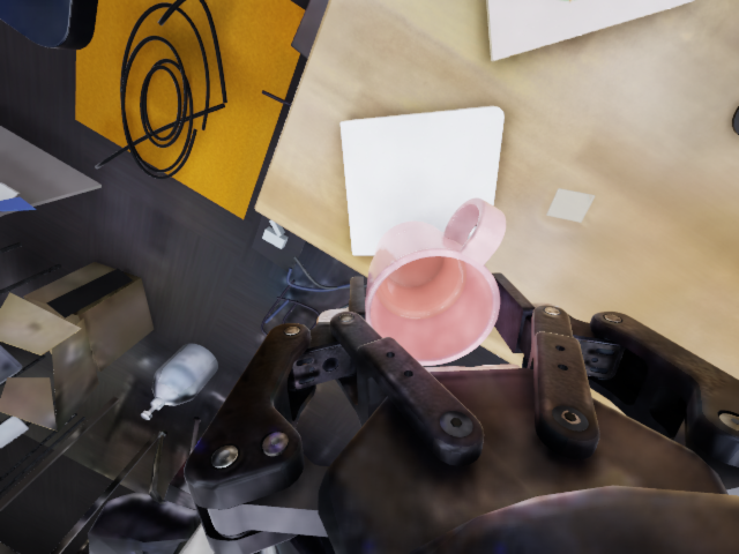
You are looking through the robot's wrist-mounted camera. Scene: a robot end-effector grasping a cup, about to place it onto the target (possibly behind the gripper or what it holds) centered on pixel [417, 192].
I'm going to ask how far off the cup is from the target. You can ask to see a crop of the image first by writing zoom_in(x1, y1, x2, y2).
zoom_in(280, 40, 640, 400)
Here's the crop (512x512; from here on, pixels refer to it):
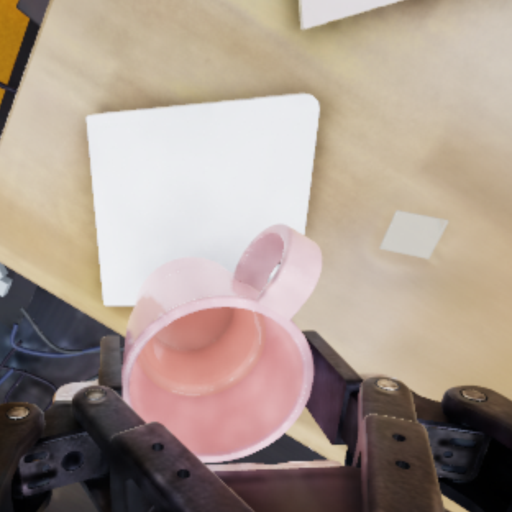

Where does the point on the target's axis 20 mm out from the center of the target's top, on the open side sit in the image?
(191, 228)

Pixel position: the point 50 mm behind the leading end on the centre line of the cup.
(208, 363)

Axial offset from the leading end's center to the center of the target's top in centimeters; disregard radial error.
Can't tell exactly from this far: roughly 1.1 to 3.5 cm. A closer look would help.

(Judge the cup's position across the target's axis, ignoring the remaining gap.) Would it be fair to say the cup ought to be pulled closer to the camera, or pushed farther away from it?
pulled

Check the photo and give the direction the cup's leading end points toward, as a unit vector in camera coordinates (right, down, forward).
[-0.03, -0.45, 0.89]

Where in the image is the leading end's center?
(187, 307)

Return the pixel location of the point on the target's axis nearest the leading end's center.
(189, 232)

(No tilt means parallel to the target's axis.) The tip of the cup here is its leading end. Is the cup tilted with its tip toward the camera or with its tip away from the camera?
It's tilted 6° with its tip away from the camera.

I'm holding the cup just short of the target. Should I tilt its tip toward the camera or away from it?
Toward the camera.

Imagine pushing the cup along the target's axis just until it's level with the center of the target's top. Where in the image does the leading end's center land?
(193, 284)
